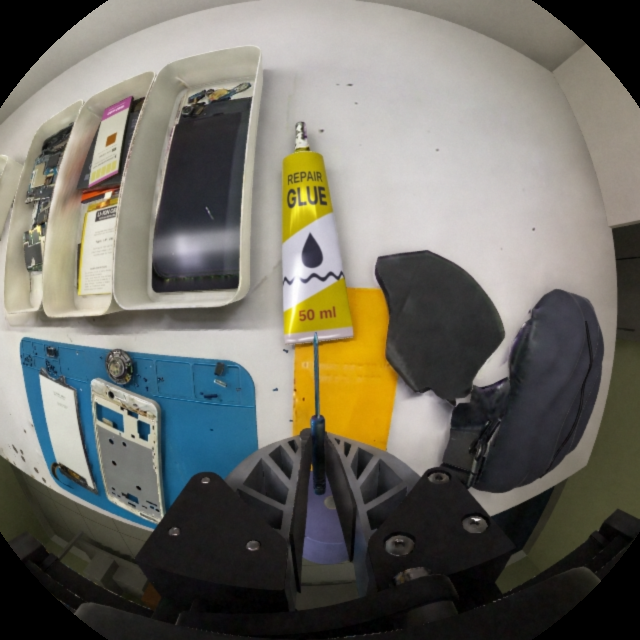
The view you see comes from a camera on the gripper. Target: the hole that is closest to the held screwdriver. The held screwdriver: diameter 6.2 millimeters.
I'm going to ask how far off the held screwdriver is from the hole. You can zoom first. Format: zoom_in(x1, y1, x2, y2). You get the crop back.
zoom_in(270, 440, 370, 540)
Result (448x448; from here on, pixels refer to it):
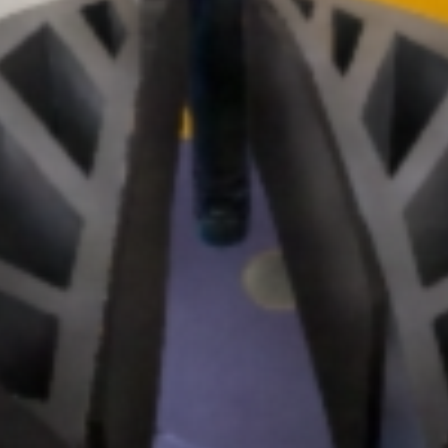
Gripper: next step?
Tilt the held screwdriver's tail end 5 degrees right and 10 degrees toward the camera, pivoting on its leading end. Move the held screwdriver 0.007 m right and 0.001 m toward the camera. Then guide it straight in.
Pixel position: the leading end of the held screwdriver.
(222, 231)
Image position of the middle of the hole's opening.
(279, 279)
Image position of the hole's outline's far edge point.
(282, 253)
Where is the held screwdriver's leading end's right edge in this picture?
(250, 232)
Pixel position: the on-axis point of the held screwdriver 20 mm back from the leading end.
(218, 102)
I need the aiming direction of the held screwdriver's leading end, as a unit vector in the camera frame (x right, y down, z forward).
[0.02, 0.98, 0.17]
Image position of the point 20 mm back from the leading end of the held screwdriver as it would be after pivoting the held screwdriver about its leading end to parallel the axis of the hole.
(233, 127)
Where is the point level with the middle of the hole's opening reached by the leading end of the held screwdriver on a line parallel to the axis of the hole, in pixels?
(218, 267)
